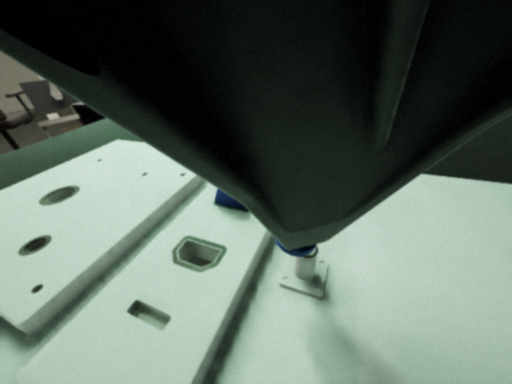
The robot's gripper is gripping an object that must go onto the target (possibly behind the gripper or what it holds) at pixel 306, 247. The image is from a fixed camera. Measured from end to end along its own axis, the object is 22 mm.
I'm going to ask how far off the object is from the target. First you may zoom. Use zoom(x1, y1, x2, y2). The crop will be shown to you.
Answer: zoom(250, 190, 350, 290)
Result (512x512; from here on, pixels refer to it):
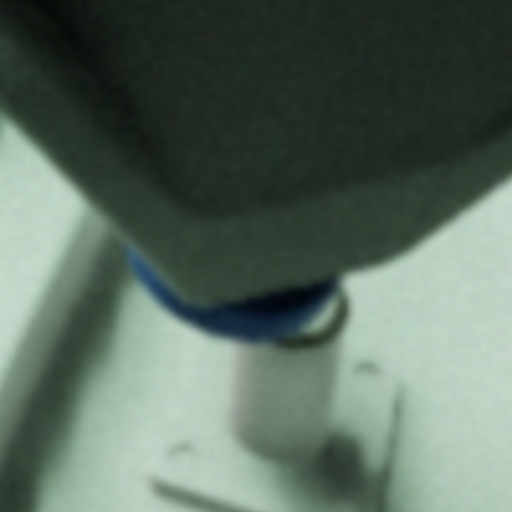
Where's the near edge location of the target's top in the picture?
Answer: (288, 344)
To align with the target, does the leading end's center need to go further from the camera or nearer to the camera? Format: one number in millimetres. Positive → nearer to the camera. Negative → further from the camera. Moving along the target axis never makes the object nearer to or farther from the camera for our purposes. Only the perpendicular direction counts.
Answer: -5
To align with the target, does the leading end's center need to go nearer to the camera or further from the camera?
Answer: further
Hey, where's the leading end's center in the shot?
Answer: (229, 244)
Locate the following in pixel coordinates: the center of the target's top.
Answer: (290, 296)
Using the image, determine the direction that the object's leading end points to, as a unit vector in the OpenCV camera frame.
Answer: [-0.11, 0.71, 0.69]
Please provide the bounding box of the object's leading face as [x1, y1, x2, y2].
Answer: [121, 155, 338, 346]
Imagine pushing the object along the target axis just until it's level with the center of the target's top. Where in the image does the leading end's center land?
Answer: (225, 342)
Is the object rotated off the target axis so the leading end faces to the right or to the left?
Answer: left
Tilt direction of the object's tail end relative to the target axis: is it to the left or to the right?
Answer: right
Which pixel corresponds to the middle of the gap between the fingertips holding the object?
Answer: (272, 148)
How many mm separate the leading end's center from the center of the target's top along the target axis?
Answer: 10 mm
